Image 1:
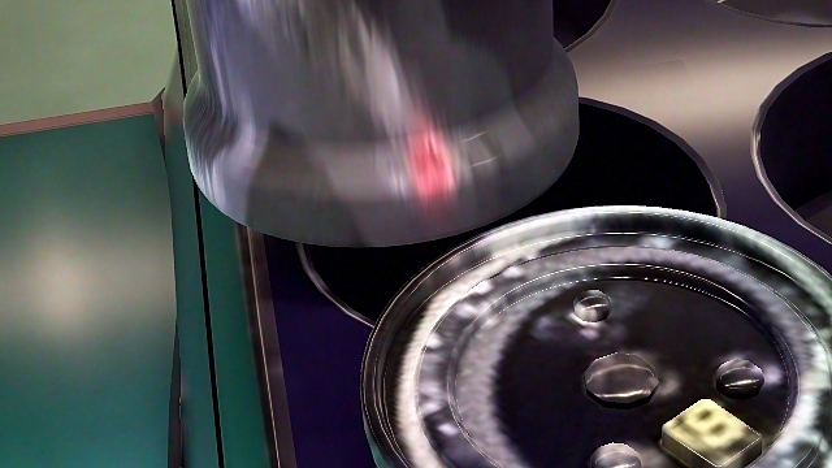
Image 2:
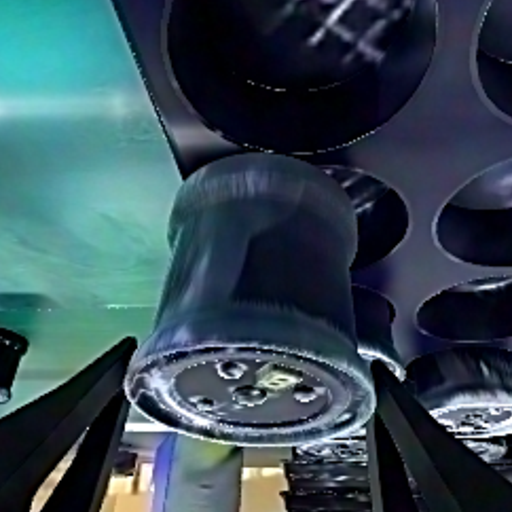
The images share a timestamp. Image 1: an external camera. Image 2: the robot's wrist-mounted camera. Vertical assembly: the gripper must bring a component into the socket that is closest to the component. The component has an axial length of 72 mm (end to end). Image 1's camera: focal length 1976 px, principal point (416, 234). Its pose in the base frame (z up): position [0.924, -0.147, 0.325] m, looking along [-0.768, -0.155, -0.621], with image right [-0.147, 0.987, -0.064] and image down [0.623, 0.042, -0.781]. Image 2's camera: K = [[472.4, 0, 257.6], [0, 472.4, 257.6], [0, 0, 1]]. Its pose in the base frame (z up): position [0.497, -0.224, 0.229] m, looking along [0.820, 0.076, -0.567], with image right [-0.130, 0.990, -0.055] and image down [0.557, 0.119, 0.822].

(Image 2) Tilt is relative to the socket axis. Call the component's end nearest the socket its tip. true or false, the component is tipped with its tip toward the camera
false
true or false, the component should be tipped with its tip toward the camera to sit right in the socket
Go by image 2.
true
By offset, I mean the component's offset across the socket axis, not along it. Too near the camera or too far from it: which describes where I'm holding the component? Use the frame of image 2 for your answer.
Too near the camera.
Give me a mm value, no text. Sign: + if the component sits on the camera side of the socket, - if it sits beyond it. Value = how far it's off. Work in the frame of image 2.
12.4
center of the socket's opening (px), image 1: (508, 212)
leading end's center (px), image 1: (384, 143)
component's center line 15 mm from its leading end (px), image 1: (377, 70)
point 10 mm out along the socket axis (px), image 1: (506, 167)
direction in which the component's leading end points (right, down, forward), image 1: [0.07, 0.83, 0.55]
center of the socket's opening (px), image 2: (316, 229)
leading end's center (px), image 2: (263, 225)
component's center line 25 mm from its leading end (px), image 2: (259, 276)
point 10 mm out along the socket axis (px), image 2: (317, 248)
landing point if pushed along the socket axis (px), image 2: (264, 208)
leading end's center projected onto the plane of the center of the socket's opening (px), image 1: (387, 179)
